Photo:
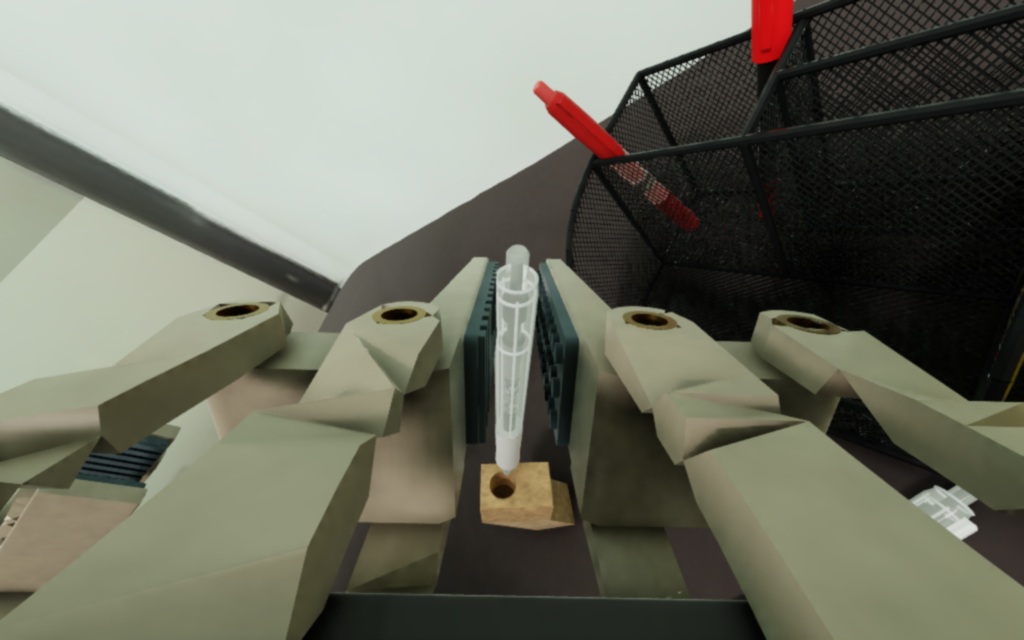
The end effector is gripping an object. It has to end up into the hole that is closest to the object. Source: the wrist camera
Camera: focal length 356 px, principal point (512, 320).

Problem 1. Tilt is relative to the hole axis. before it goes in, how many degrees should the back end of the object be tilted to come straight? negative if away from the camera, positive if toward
-4°
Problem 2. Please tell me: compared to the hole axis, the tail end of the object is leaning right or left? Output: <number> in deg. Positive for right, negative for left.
1
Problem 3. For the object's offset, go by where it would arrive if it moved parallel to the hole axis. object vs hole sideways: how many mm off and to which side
2.2 mm, right
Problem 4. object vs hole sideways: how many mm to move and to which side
2.2 mm, left
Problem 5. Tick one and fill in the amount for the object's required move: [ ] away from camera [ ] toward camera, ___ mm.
Toward camera, 6.5 mm
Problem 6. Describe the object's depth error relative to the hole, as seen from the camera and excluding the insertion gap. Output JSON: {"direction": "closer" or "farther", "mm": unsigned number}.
{"direction": "farther", "mm": 6.5}
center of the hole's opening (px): (502, 484)
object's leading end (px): (506, 471)
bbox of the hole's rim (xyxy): [489, 471, 515, 498]
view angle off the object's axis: 18°
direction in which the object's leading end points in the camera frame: [-0.03, 0.66, 0.75]
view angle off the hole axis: 20°
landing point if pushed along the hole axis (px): (506, 472)
